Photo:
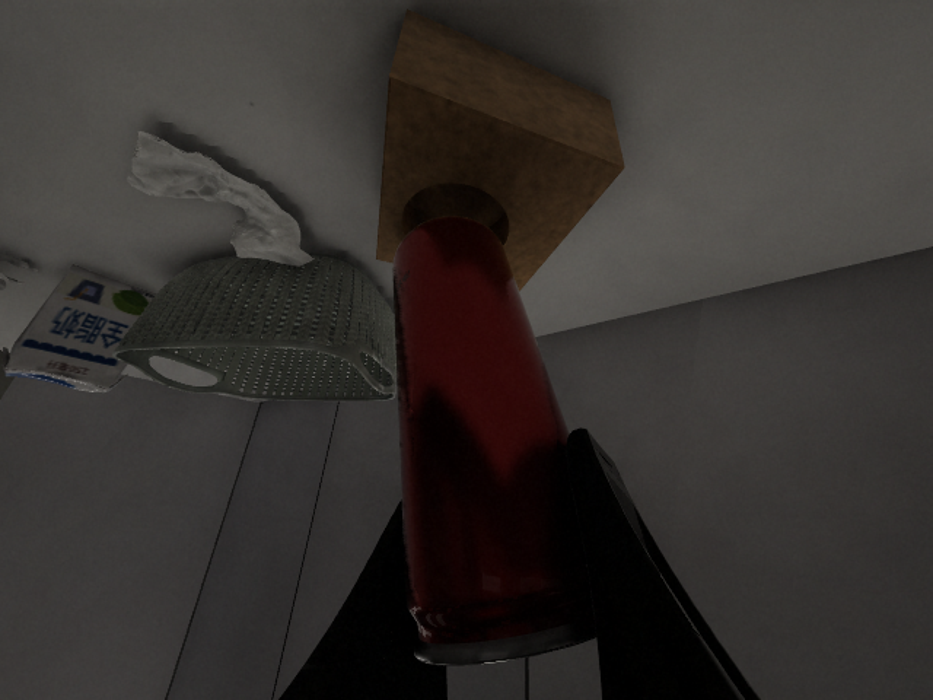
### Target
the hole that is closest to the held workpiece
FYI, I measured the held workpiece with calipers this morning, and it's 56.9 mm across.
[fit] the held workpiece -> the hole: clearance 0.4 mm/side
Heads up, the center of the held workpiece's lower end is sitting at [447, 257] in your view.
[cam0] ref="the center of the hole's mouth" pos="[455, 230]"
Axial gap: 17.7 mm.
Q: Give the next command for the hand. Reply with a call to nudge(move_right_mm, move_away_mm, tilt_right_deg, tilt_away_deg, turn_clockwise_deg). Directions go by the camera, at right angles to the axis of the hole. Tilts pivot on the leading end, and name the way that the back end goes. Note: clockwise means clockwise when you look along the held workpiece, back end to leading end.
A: nudge(2.7, -1.4, -11, 12, 0)
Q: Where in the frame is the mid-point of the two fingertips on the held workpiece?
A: [499, 477]
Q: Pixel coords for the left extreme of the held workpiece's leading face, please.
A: [399, 258]
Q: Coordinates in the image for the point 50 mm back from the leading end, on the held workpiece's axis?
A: [462, 333]
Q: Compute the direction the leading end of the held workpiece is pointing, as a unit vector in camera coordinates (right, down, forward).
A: [-0.16, -0.82, 0.55]
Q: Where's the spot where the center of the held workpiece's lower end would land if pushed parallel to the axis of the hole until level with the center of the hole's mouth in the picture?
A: [450, 231]
